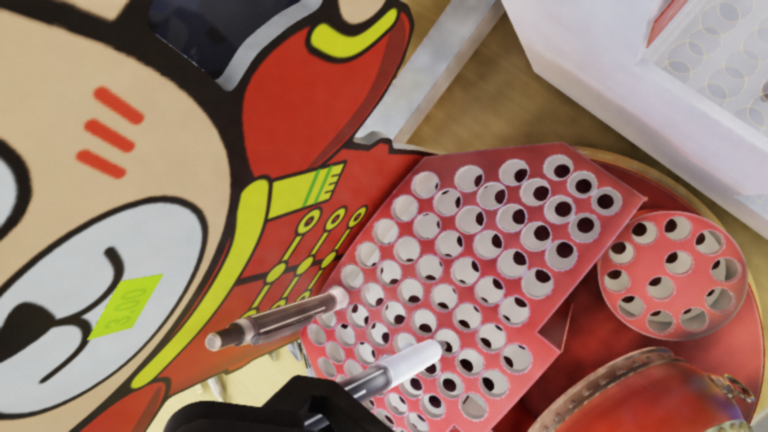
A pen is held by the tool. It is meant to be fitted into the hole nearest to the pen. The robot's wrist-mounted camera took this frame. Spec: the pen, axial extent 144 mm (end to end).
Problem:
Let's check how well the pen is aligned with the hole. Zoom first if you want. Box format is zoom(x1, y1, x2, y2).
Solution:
zoom(400, 310, 500, 410)
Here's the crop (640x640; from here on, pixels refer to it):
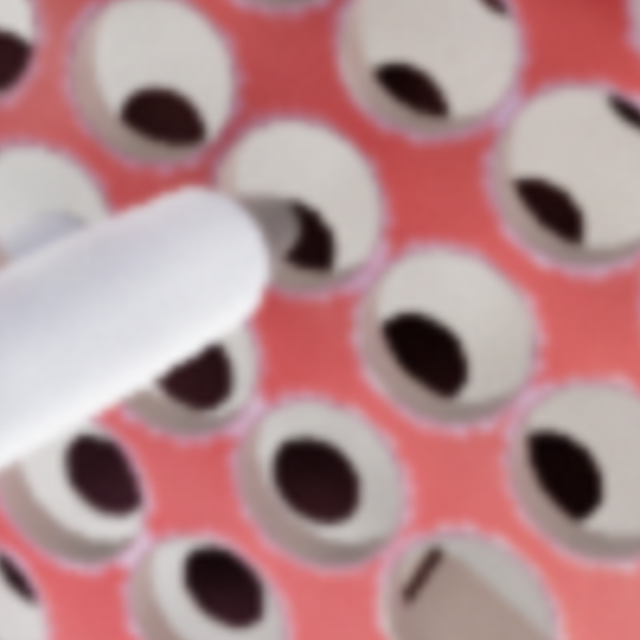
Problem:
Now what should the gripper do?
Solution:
Swing the pen's rear end 9 degrees right and 2 degrees down in the image, pivoting on its leading end. Then push it straight in.
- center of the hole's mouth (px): x=296, y=204
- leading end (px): x=280, y=218
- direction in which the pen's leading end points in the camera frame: [0.52, 0.01, 0.85]
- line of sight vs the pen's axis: 28 degrees
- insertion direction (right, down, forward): [0.39, -0.04, 0.92]
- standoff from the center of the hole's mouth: 4.4 mm
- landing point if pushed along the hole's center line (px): x=295, y=201
